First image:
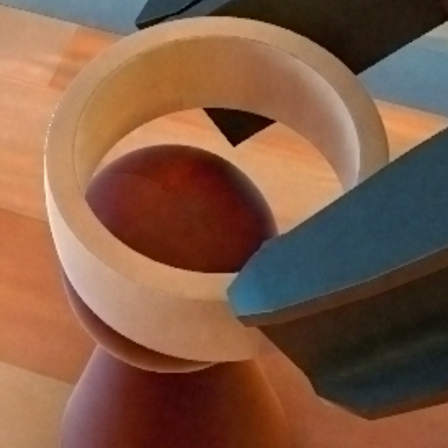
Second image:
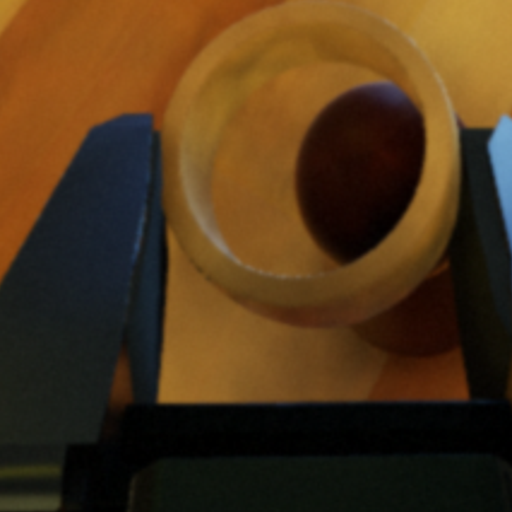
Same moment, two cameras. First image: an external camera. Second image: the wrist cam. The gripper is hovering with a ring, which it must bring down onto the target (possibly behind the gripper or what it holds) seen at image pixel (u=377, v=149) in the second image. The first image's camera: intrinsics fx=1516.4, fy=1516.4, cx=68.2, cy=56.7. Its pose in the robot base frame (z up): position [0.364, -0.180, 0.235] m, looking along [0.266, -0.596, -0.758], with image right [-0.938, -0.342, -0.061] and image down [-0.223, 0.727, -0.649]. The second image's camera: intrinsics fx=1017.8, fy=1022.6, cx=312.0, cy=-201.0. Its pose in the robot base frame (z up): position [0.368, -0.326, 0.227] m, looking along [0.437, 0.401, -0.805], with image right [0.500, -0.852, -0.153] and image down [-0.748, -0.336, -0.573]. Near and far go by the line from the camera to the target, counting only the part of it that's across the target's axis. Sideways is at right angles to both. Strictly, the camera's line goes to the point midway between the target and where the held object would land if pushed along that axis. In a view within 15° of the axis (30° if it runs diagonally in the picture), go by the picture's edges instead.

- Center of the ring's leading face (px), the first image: (214, 216)
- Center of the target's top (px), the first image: (169, 188)
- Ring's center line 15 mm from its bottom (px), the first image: (215, 149)
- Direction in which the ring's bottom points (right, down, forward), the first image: [0.07, 0.61, 0.79]
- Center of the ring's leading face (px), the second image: (322, 173)
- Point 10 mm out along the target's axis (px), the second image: (370, 129)
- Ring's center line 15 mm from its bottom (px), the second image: (301, 141)
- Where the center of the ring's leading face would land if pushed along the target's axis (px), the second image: (326, 180)
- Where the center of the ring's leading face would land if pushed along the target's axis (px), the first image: (214, 231)
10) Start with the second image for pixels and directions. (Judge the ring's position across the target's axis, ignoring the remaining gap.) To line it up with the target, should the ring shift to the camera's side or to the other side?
the other side
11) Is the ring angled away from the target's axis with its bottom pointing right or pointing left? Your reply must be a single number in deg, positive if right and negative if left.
2
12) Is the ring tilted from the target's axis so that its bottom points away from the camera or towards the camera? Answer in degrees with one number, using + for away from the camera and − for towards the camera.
-2
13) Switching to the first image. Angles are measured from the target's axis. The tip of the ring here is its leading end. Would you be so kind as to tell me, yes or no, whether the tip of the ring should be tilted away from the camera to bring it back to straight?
No
